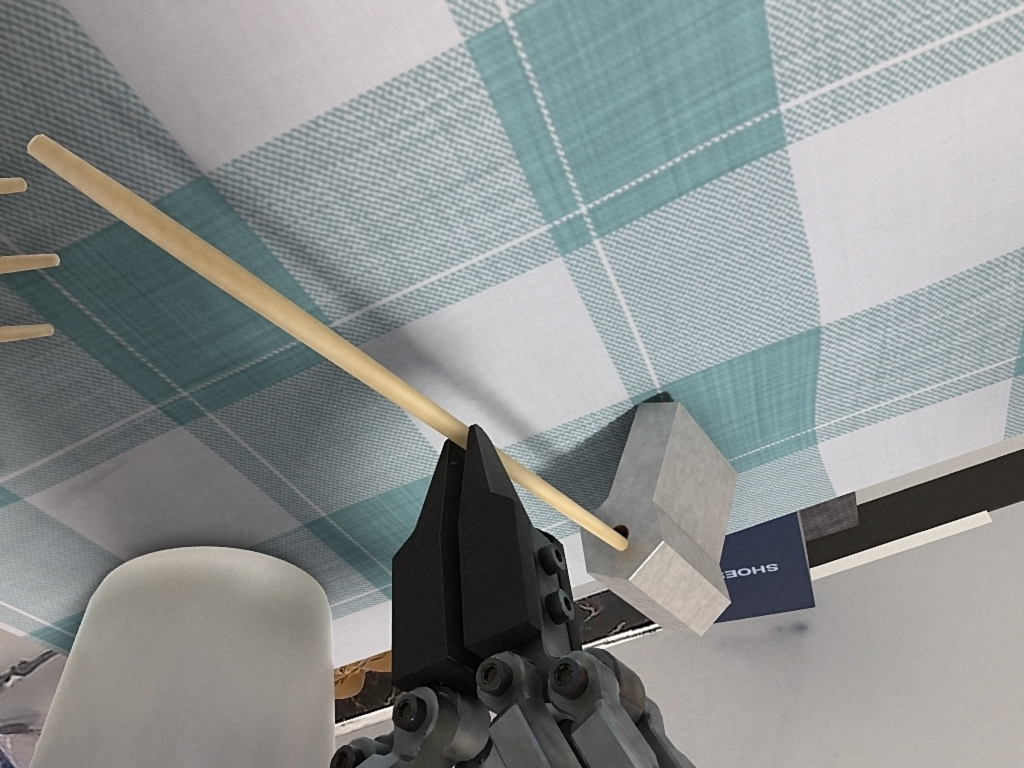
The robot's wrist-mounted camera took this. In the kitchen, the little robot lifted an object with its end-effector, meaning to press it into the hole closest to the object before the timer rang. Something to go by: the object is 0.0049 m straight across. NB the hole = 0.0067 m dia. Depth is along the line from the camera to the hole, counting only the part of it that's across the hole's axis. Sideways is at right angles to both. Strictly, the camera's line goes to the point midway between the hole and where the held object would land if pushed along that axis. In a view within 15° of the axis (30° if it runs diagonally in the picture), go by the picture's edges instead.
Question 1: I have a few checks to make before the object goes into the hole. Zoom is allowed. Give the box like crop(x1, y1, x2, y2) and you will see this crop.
crop(570, 500, 670, 600)
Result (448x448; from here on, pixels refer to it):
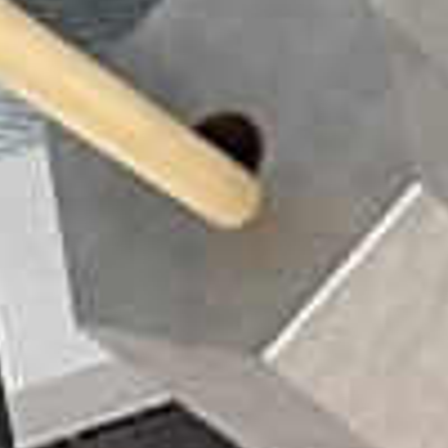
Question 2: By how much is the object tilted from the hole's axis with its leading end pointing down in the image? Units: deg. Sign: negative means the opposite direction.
-2.3
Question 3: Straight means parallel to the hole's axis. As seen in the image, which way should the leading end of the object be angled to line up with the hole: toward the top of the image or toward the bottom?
bottom
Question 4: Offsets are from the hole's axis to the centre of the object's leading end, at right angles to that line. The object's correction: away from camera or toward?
Away from the camera.
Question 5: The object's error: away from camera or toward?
Toward the camera.
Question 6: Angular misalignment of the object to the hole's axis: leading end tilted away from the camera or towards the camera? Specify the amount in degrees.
10.8° away
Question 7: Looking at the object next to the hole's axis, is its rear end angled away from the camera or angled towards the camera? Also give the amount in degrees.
10.8° towards
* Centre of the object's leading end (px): (232, 198)
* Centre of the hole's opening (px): (220, 156)
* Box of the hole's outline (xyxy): [182, 116, 258, 196]
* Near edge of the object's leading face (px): (255, 217)
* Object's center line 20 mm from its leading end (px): (129, 127)
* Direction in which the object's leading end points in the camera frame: [0.50, 0.44, 0.75]
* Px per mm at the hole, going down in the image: 12.7
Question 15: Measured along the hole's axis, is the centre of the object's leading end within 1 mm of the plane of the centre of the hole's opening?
Yes
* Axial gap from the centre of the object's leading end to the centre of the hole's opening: 0.4 mm
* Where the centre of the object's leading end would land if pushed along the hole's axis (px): (234, 200)
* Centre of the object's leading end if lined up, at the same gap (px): (217, 153)
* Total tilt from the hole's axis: 11.1°
